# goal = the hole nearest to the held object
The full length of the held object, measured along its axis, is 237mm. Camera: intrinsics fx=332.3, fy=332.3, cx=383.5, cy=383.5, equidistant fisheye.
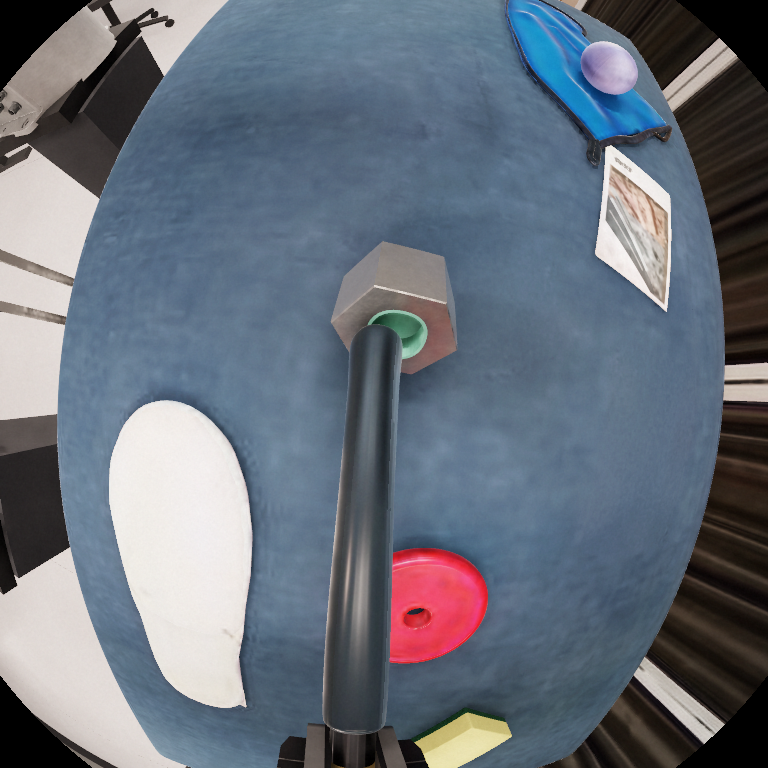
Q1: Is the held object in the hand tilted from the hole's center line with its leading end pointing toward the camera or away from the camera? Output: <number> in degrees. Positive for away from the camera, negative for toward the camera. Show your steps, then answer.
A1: If it were straight, the held object would be seen about 49° from end-on
It's seen about 48° from end-on
Its back end leans 49 - 48 = 1° toward the camera, so its leading end points away from the camera
Answer: +1
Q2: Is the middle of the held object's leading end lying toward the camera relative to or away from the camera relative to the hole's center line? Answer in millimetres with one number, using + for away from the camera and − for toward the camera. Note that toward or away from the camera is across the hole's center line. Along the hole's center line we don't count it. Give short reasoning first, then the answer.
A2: Leading end at (376,342), hole at (395,336)
Gap along the axis ≈ 3.1 mm
Pushed straight in, it lands at (377,336)
Its miss has a component of 2.2 px away from the camera
Scale that way ≈ 1.67 px/mm
Offset = 2.2 / 1.67 = 1.3 mm
Answer: +1.3
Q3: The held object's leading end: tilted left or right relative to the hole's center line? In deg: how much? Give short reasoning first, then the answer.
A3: Leading end at (376,342)
50 mm back along its center line: (368,461)
If it were straight, that would be at (359,461)
The difference has a component of 8.8 px right
At about 3.18 px/mm, that's 8.8 / 3.18 = 2.8 mm
Its back end leans asin(2.8 / 50) = 3° that way, so its leading end points left
Answer: 3 deg left
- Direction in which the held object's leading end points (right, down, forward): [0.04, -0.82, 0.57]
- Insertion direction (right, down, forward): [0.10, -0.82, 0.56]
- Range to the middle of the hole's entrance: 13.3 cm
